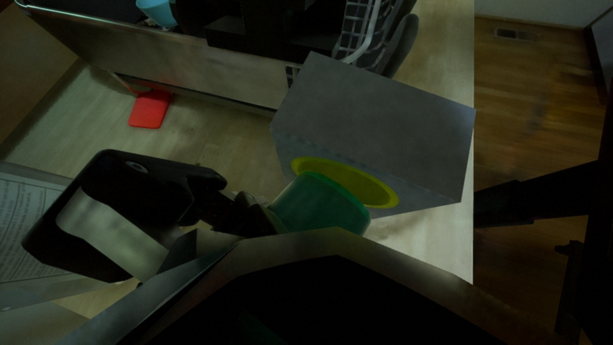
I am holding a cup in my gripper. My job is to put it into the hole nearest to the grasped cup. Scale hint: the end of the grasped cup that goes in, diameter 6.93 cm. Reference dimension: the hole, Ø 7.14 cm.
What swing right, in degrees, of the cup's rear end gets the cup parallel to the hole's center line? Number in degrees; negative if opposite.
14
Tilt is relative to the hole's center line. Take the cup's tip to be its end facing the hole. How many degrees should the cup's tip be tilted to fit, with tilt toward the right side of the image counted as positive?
-14°
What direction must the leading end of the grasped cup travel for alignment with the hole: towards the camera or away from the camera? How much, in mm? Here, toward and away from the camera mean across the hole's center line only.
Unclear from this view: somewhere between 12.0 mm towards and 1.0 mm towards. A closer look or another angle would help.
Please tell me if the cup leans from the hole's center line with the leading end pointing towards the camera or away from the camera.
away
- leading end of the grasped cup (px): (334, 196)
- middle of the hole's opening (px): (340, 185)
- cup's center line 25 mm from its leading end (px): (315, 222)
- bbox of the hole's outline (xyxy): [296, 160, 390, 205]
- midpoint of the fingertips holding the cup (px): (300, 236)
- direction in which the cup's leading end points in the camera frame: [0.60, -0.75, 0.27]
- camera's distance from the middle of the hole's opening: 14.6 cm
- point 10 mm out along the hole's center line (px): (335, 197)
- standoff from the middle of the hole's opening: 7.6 mm
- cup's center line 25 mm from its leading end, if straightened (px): (322, 227)
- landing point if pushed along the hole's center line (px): (337, 187)
